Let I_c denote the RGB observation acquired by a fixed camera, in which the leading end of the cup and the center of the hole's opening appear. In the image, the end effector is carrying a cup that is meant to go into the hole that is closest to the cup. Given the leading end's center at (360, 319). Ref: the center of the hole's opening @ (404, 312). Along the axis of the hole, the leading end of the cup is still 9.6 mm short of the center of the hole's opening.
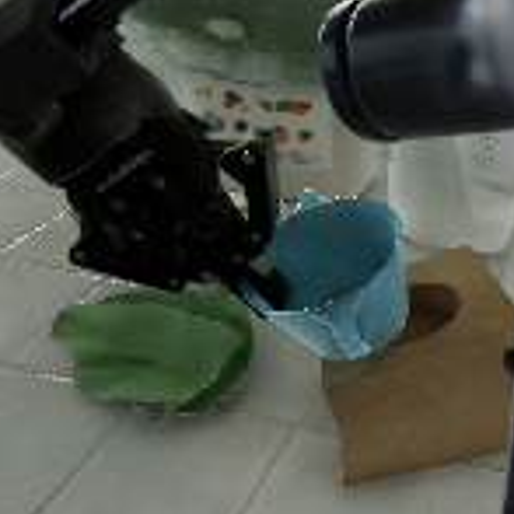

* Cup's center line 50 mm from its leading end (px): (329, 267)
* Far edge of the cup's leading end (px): (348, 288)
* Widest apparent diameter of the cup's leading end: 104 px
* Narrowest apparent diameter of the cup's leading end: 70 px
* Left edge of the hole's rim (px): (346, 333)
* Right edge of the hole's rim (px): (459, 292)
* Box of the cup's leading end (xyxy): [311, 281, 408, 362]
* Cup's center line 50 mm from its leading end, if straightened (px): (335, 252)
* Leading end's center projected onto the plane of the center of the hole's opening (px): (364, 331)
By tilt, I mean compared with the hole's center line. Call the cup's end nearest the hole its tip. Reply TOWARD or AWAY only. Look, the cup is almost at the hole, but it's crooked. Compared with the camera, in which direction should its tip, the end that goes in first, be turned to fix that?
TOWARD
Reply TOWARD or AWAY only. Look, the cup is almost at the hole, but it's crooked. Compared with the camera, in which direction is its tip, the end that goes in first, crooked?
AWAY
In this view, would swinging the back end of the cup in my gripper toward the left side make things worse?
Yes
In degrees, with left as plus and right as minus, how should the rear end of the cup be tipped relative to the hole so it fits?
-6°
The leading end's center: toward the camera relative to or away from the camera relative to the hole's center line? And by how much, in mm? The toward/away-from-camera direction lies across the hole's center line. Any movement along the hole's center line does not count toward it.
Hard to tell from this view: probably between 25.0 mm toward and 3.0 mm toward. A closer look or another angle would help.
